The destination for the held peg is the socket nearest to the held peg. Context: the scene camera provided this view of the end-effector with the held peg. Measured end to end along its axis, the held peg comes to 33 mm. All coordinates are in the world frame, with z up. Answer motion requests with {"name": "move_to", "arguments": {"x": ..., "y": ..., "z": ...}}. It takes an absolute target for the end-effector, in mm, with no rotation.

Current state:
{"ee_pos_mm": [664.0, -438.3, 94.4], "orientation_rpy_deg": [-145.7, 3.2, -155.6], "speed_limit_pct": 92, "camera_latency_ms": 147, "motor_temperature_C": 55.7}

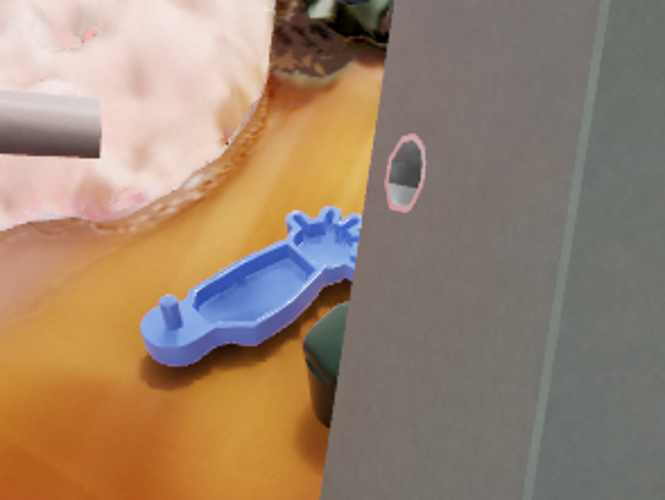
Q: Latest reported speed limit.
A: 92%
